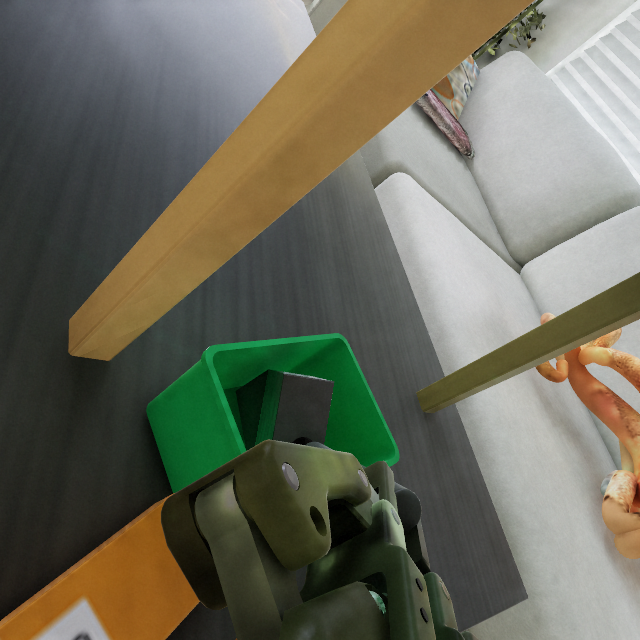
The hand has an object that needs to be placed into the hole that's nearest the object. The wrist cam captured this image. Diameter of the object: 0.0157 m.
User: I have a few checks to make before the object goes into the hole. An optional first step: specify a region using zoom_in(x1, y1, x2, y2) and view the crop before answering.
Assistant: zoom_in(260, 410, 360, 510)
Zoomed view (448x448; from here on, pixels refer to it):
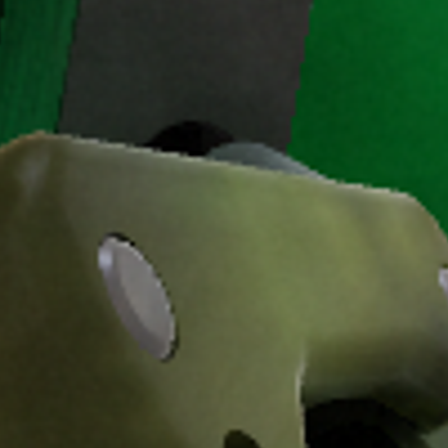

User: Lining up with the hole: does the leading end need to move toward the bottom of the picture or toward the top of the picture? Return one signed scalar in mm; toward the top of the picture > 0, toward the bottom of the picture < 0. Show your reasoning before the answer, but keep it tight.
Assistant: Leading end at (235, 203), hole at (190, 184)
Gap along the axis ≈ 26.5 mm
Pushed straight in, it lands at (180, 159)
Its miss has a component of 25.3 px toward the top of the picture
Scale that way ≈ 7.35 px/mm
Offset = 25.3 / 7.35 = 3.4 mm
So: -3.4
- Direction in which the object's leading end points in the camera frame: [-0.32, 0.08, 0.94]
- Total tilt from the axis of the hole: 2°
